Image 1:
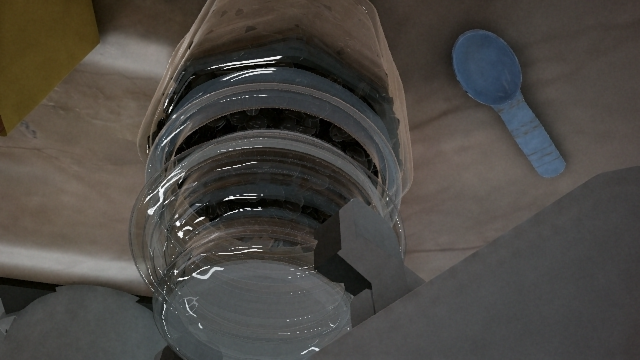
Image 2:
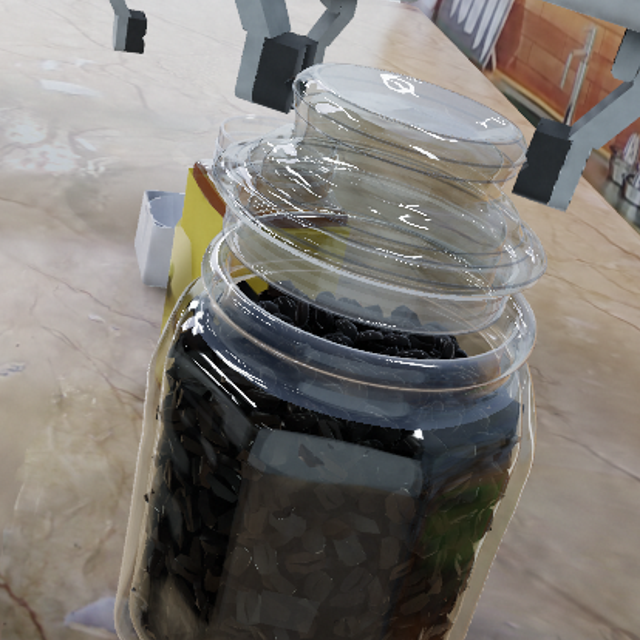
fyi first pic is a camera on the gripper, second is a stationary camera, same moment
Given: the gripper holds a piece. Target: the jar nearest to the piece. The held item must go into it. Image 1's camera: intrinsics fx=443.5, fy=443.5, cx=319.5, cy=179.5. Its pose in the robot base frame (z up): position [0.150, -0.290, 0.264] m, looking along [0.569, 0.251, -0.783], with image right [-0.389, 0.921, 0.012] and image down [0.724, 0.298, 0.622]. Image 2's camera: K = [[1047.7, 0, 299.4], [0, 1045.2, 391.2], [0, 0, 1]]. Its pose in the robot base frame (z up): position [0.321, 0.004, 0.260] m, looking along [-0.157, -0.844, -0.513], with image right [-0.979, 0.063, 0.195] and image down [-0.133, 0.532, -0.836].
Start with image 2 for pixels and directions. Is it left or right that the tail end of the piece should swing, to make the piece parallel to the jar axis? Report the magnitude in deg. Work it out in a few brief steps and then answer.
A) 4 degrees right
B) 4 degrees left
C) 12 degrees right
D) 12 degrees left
Leading end at (362, 265)
30 mm back along its center line: (395, 164)
If it were straight, that would be at (388, 163)
The difference has a component of 7.2 px right
At about 3.79 px/mm, that's 7.2 / 3.79 = 1.9 mm
Its tail end leans asin(1.9 / 30) = 4° that way, so its leading end points left
Final answer: B

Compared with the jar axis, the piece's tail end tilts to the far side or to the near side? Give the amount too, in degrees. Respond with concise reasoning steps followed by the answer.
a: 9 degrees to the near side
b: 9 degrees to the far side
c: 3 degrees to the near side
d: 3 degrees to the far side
If it were straight, the piece would be seen about 67° from end-on
It's seen about 70° from end-on
Its tail end leans 70 - 67 = 3° to the far side, so its leading end points to the near side
Final answer: d

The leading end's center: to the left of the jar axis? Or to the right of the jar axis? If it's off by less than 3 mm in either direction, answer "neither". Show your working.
Leading end at (362, 265), jar at (373, 279)
Gap along the axis ≈ 4.3 mm
Pushed straight in, it lands at (359, 279)
Its miss has a component of 13.8 px left
Scale that way ≈ 3.56 px/mm
Offset = 13.8 / 3.56 = 3.9 mm
Final answer: left

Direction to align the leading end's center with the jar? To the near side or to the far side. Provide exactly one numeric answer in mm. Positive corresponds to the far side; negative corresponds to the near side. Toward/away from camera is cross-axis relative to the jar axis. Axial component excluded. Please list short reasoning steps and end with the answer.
Image 2: leading end at (362, 265), jar at (373, 279)
Image 1: leading end at (273, 223), jar at (274, 207)
Let g be the gap along the axis, d the offset away from image 2's camera, and s the offset to the right in image 2
s ≈ -3.9 mm
In image 2 it looks 3.0 mm out along the axis: 0.91 g + 0.41 d = 3.0
In image 1 it looks 0.0 mm across the axis (right is positive): -0.88 d + 0.47 s = 0.0
Solving: g = 4.2 mm, d = -2.1 mm
Final answer: 2.1
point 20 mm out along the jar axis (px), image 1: (271, 246)
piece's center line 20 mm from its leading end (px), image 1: (268, 261)
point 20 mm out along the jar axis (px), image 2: (390, 214)
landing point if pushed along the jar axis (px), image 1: (274, 215)

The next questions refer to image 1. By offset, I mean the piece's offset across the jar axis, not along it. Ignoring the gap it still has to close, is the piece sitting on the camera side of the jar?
No

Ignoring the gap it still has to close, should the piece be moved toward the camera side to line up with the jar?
Yes
